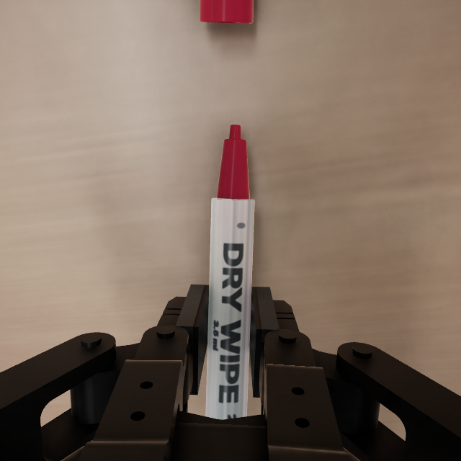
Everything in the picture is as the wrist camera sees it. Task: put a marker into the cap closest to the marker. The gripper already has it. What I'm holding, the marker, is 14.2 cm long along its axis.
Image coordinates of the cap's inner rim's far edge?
(226, 22)

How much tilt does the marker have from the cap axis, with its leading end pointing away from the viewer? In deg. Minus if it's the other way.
21

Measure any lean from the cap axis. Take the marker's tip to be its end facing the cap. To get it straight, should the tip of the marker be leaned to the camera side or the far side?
Lean it 21° to the camera side.

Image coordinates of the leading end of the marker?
(235, 125)

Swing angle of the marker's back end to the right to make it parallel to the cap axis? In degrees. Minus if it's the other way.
1

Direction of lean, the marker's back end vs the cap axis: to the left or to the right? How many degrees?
left, 1 degree

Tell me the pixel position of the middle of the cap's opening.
(226, 22)

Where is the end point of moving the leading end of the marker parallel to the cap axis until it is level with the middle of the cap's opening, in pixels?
(238, 23)

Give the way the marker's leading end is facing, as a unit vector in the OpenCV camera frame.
[0.03, -1.00, -0.09]

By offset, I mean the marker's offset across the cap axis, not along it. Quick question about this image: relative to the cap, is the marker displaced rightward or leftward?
It's displaced rightward.

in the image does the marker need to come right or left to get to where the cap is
left
